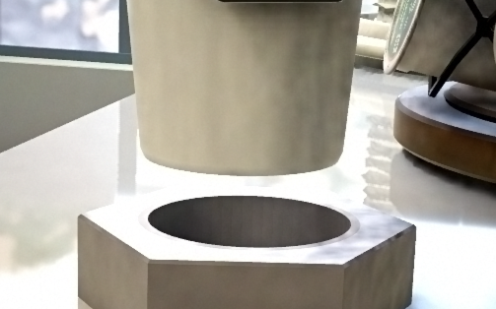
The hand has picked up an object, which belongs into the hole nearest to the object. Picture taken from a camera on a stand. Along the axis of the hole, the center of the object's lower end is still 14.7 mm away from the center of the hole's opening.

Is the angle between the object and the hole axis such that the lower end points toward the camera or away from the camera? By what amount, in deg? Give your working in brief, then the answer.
If it were straight, the object would be seen about 78° from end-on
It's seen about 78° from end-on
Its upper end leans 78 - 78 = 0°
=> 0°
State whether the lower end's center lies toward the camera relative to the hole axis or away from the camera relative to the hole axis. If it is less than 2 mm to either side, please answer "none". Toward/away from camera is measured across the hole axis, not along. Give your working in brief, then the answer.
Lower end at [242, 157], hole at [250, 219]
Gap along the axis ≈ 14.7 mm
Pushed straight in, it lands at [240, 234]
Its miss has a component of 15.9 px toward the camera
Scale that way ≈ 1.39 px/mm
Offset = 15.9 / 1.39 = 11.4 mm
=> Toward
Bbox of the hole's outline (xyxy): [147, 195, 350, 247]
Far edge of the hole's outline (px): [251, 195]
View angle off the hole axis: 75°
